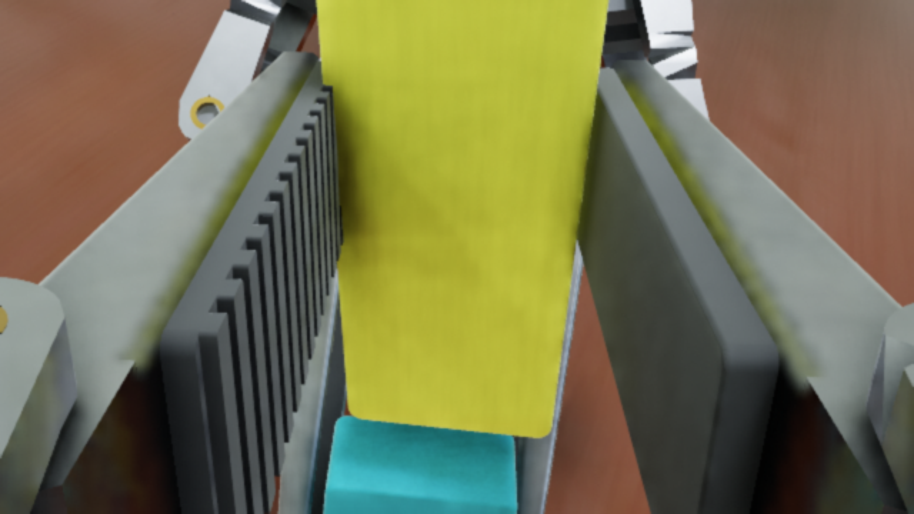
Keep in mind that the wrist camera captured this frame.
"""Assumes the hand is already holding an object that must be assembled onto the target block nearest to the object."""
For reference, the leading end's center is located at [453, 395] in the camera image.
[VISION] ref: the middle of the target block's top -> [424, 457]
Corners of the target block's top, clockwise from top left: [337, 411], [514, 429], [518, 506], [326, 488]
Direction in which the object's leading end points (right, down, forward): [-0.02, 0.77, 0.63]
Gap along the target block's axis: 11.7 mm
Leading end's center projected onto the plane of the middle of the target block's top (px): [443, 447]
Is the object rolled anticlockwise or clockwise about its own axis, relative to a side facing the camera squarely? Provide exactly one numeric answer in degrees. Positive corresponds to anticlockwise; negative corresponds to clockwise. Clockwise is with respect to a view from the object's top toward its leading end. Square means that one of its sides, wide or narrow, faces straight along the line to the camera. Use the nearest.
-6
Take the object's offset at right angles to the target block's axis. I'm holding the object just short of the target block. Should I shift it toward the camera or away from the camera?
I should shift it toward the camera.
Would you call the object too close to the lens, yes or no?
No
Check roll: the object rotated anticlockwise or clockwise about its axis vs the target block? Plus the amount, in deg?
6° clockwise
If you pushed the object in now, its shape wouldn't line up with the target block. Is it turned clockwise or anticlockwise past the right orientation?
It's turned clockwise past it.
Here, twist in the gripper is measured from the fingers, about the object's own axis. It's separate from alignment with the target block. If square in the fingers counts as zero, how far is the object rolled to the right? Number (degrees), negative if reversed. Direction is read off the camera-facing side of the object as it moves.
-6
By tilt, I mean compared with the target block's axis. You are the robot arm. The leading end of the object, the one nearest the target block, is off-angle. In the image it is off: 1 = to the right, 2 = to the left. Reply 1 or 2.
1
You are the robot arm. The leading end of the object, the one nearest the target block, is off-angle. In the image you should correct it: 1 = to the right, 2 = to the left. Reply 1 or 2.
2
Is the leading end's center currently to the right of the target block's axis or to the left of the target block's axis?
Right
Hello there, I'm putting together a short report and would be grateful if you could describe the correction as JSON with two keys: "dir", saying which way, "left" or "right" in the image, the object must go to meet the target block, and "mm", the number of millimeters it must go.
{"dir": "left", "mm": 2.5}
